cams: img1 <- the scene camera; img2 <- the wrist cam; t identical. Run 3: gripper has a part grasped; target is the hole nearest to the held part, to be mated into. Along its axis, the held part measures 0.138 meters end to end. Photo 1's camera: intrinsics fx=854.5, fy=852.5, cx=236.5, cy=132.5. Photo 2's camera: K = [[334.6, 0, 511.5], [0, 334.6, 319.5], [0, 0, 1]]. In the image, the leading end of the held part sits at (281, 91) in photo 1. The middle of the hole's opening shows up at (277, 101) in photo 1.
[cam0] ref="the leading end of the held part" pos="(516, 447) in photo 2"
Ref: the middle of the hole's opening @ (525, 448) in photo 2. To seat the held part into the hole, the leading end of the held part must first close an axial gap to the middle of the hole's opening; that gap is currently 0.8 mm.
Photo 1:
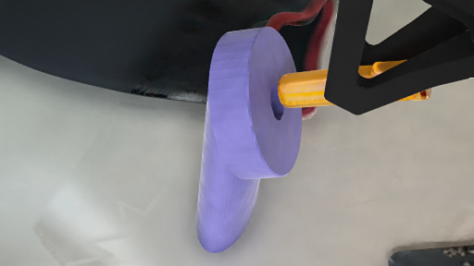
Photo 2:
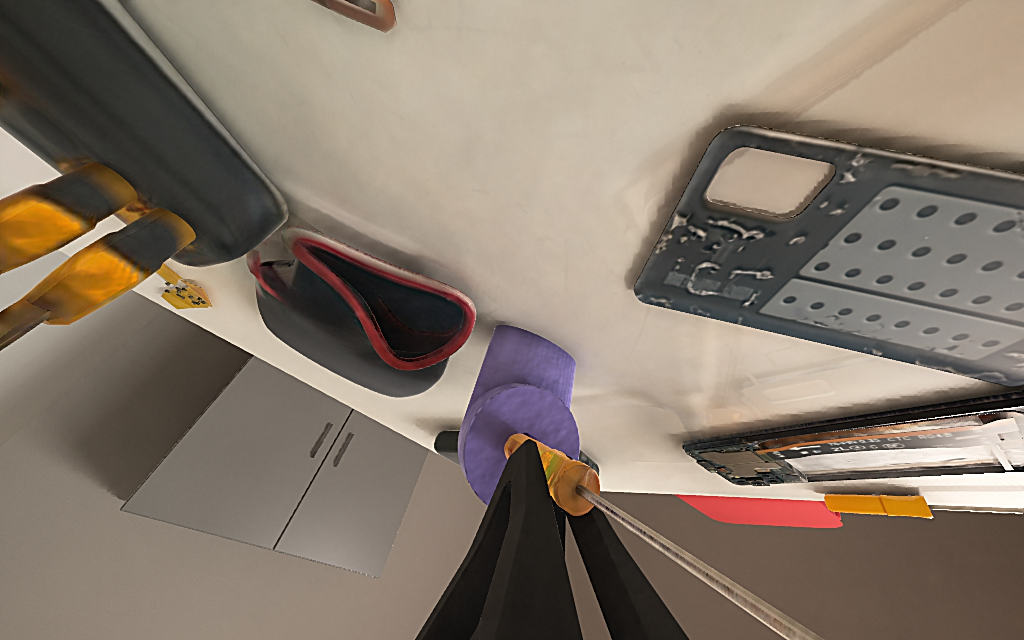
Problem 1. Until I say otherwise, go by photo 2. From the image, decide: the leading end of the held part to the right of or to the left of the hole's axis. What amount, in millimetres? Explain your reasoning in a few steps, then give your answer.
Leading end at (516, 447), hole at (525, 448)
Gap along the axis ≈ 0.8 mm
Pushed straight in, it lands at (515, 446)
Its miss has a component of 9.7 px to the left
Scale that way ≈ 2.14 px/mm
Offset = 9.7 / 2.14 = 4.5 mm
So: left, 4.5 mm
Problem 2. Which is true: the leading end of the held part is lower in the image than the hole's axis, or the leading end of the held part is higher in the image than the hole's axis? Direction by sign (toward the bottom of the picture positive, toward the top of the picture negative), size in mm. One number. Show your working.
Leading end at (516, 447), hole at (525, 448)
Gap along the axis ≈ 0.8 mm
Pushed straight in, it lands at (515, 446)
Its miss has a component of 2.7 px toward the top of the picture
Scale that way ≈ 2.36 px/mm
Offset = 2.7 / 2.36 = 1.1 mm
So: -1.1
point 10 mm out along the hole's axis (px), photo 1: (303, 99)
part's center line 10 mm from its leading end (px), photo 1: (307, 89)
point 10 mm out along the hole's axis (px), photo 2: (534, 454)
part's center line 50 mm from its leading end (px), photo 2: (573, 485)
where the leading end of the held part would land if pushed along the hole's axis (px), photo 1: (279, 91)
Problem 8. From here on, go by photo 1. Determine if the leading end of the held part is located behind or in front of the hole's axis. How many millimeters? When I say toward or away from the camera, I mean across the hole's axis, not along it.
behind, 3.0 mm
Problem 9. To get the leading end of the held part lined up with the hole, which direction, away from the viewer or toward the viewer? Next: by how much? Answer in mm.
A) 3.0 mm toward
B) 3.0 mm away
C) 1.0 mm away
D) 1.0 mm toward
A
